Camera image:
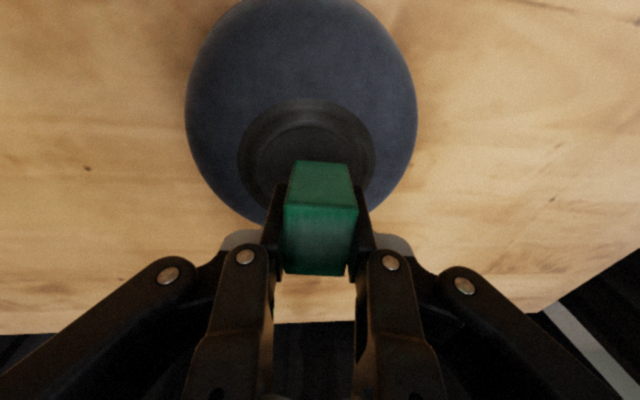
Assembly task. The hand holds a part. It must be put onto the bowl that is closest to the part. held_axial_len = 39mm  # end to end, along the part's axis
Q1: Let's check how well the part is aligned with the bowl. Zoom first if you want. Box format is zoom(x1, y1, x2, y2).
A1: zoom(210, 40, 450, 280)
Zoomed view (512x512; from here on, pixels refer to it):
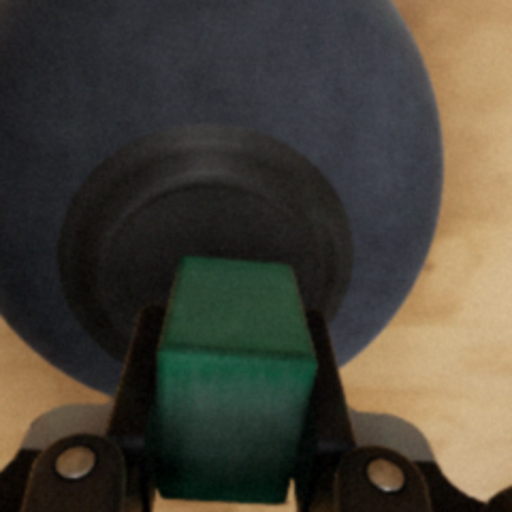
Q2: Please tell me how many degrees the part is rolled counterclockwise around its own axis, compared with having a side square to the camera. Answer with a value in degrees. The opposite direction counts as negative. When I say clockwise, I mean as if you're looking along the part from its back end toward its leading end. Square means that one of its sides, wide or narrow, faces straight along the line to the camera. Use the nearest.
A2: -4
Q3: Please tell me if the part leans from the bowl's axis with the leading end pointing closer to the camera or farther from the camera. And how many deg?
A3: 6° farther
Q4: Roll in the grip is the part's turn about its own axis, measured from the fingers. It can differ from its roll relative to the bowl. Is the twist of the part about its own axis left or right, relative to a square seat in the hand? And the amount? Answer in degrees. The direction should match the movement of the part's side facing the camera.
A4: 2° right
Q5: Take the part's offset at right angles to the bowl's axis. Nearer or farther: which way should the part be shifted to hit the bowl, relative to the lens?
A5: Nearer
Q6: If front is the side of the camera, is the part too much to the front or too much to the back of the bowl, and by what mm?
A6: Too much to the back, 2.2 mm.
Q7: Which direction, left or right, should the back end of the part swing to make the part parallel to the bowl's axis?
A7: right
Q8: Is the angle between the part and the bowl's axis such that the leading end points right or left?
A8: right
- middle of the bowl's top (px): [209, 284]
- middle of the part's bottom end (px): [230, 325]
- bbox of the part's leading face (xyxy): [176, 252, 292, 385]
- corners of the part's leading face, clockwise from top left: [179, 252], [292, 261], [272, 385], [176, 379]
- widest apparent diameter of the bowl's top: 249 px
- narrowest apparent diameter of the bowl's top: 215 px
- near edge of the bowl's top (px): [195, 158]
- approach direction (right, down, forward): [-0.08, -0.62, 0.78]
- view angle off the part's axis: 31°
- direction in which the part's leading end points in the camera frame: [-0.01, -0.54, 0.84]
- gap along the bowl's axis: 16.3 mm
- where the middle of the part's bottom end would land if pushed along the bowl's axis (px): [225, 290]
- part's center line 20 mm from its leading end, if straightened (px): [237, 381]
